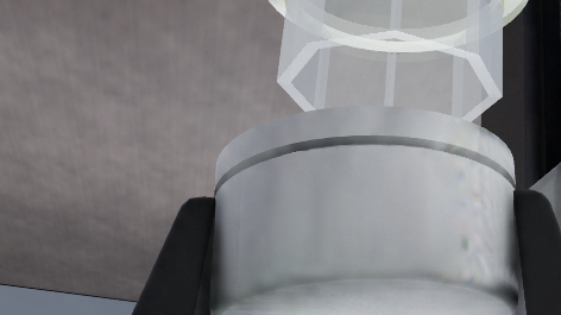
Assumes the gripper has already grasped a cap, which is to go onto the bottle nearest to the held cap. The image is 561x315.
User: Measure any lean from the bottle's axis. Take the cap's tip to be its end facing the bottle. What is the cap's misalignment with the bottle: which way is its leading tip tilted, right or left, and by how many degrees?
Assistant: Left, 4 degrees
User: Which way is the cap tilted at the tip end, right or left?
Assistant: Left
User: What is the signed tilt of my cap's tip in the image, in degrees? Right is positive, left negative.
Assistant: -4°
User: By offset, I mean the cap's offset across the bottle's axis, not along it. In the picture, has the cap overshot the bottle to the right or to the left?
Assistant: It has overshot to the left.
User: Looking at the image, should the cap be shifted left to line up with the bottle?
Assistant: No
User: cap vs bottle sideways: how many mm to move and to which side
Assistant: 1.8 mm, right
